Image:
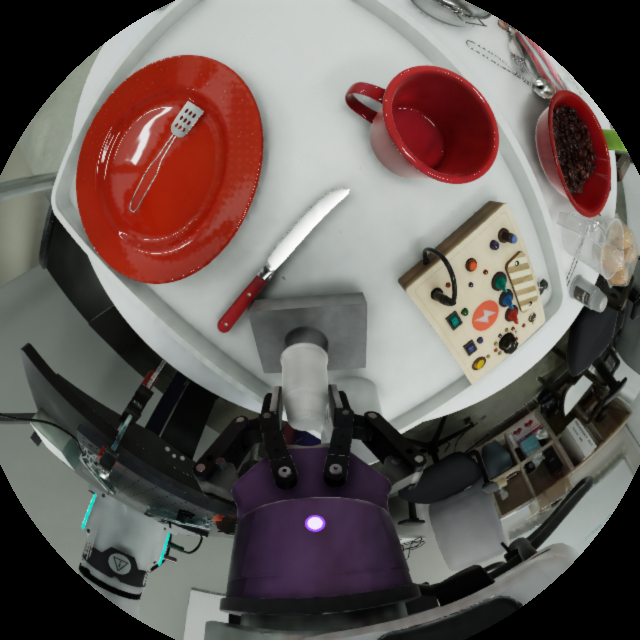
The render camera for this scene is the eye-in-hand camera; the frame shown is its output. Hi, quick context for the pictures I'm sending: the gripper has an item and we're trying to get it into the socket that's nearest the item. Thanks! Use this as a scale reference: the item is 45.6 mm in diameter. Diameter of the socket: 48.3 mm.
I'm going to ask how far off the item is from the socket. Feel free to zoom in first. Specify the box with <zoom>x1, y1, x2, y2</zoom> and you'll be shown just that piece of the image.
<zoom>210, 290, 370, 450</zoom>
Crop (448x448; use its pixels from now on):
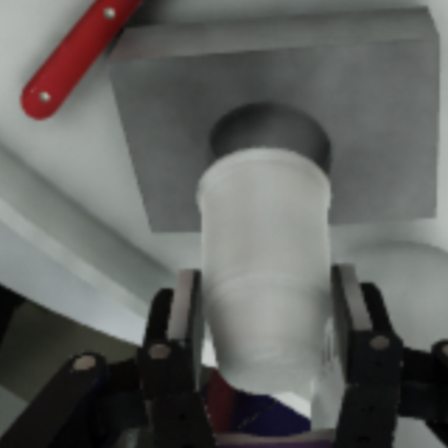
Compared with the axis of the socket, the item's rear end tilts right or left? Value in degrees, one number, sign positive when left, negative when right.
-5
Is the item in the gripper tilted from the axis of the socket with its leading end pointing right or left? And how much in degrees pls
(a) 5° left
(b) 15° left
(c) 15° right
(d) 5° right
a
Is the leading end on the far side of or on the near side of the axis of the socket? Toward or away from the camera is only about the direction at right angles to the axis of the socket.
near side
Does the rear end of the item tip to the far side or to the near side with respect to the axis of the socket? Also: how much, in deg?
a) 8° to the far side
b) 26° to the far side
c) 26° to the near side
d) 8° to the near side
a
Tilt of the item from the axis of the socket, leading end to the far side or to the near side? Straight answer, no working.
near side
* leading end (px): (264, 194)
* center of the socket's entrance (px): (268, 156)
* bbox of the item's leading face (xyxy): [197, 146, 329, 236]
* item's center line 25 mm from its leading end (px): (265, 252)
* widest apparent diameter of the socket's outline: 127 px
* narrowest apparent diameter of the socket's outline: 103 px
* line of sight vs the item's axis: 47°
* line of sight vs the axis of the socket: 36°
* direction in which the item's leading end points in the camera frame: [-0.06, -0.62, 0.79]
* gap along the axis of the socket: 27.2 mm
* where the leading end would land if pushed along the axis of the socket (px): (268, 149)
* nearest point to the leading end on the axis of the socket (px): (264, 202)
